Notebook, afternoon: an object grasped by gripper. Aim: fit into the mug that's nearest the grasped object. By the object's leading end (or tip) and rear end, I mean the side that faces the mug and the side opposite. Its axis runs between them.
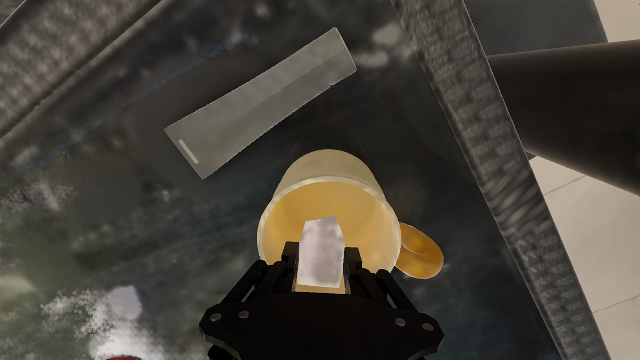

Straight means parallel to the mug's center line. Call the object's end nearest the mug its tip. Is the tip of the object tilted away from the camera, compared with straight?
No
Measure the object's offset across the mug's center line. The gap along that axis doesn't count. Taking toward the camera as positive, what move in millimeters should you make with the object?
-1.5 mm
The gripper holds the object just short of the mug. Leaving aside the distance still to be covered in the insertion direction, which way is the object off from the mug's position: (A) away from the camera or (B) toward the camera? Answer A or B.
B
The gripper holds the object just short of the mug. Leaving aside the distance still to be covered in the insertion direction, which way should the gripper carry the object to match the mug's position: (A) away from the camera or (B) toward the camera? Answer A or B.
A
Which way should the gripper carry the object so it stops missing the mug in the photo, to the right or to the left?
It should carry it to the right.
